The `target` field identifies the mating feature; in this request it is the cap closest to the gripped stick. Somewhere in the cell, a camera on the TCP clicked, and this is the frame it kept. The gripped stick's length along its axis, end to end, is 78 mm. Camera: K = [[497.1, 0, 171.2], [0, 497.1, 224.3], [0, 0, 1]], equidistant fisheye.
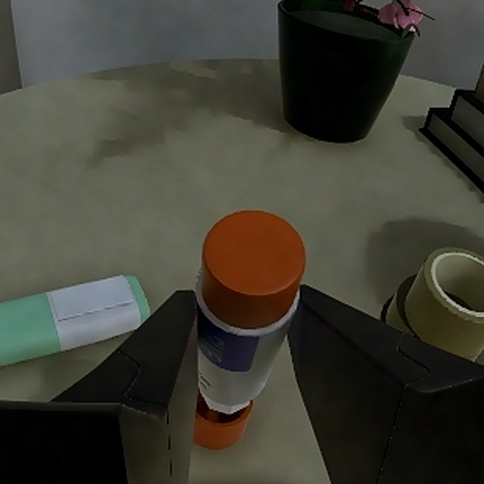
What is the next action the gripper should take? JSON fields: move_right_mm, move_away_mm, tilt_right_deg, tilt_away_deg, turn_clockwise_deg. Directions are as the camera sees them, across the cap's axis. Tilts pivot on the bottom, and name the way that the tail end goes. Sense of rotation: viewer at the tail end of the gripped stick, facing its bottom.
{"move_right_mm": -1.5, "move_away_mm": -0.3, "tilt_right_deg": 1, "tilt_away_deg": 13, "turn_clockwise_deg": 0}
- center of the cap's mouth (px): (220, 398)
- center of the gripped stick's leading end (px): (227, 388)
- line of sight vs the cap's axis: 30°
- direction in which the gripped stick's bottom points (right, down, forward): [0.04, 0.59, 0.80]
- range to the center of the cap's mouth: 16.2 cm
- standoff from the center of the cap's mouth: 6.4 mm
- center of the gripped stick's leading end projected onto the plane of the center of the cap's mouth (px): (224, 398)
